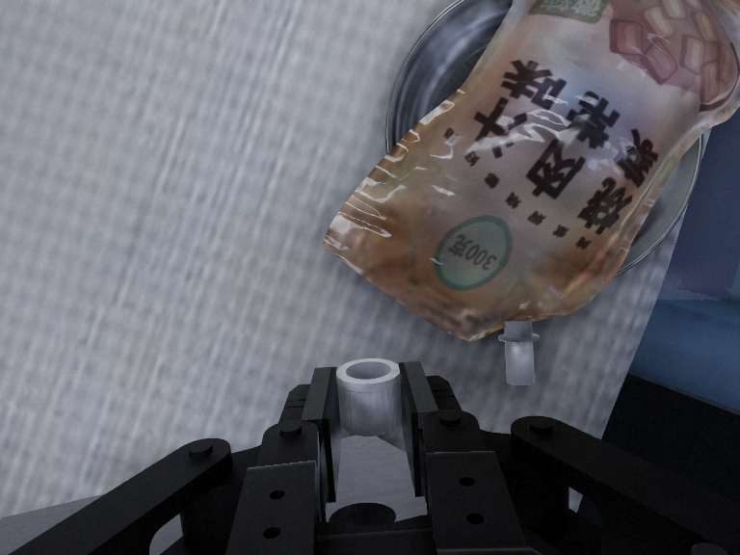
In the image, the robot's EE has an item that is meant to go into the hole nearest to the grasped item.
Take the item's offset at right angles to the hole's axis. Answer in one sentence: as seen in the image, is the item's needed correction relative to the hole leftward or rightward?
Its needed correction is leftward.

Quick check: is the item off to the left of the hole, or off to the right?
It's off to the right.

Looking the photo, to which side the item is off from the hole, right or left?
Right

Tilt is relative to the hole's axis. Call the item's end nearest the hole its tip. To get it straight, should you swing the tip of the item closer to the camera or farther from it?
closer

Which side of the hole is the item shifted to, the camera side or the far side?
The far side, 3.3 mm.

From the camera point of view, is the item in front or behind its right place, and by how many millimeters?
Behind, 3.3 mm
